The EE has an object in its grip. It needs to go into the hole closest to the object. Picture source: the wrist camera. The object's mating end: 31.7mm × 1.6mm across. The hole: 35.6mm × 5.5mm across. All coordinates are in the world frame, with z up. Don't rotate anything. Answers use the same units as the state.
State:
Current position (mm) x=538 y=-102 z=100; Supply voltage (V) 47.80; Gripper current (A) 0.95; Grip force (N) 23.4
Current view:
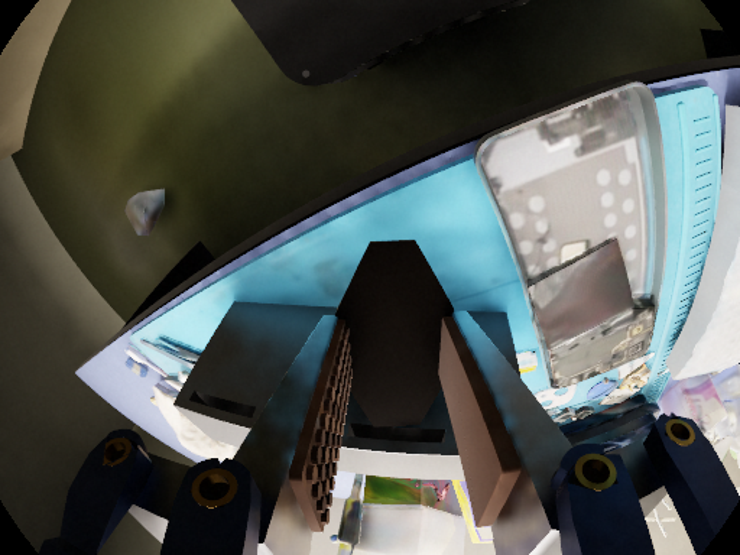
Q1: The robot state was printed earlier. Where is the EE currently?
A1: x=538 y=-102 z=100
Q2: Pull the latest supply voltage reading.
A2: 47.80 V
